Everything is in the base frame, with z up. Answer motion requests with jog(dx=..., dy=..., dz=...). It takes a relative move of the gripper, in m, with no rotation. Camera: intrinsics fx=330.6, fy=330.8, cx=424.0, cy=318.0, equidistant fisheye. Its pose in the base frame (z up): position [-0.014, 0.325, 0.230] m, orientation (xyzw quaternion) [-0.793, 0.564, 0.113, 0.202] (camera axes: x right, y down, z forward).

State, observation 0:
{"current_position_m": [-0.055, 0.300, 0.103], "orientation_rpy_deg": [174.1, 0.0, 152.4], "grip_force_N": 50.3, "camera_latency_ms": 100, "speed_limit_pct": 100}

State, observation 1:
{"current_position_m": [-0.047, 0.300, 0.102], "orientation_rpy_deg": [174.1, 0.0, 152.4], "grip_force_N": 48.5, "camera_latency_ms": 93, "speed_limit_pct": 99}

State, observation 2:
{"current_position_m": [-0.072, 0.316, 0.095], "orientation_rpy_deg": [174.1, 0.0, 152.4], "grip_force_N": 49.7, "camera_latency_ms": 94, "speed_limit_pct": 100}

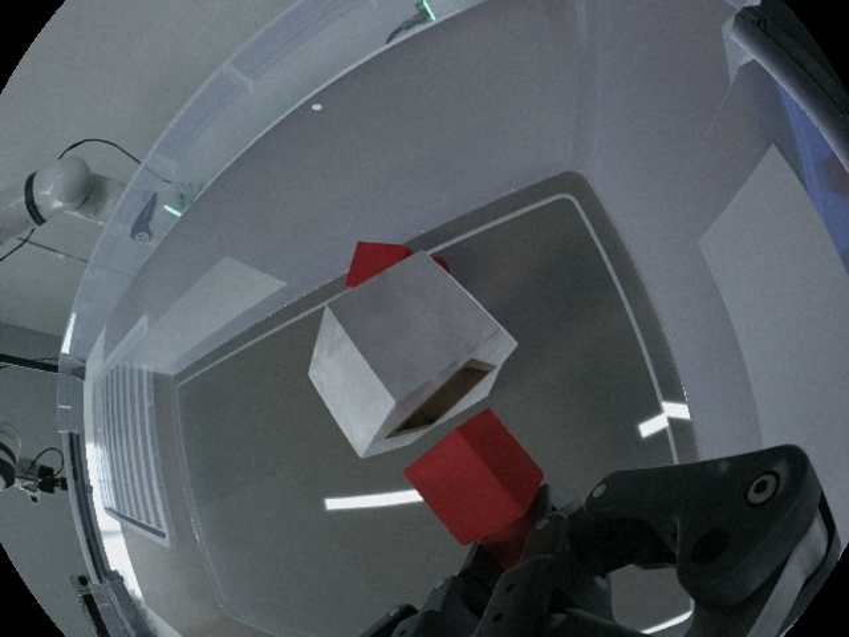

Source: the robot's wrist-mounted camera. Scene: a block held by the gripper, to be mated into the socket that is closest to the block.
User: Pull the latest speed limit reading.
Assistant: 100%
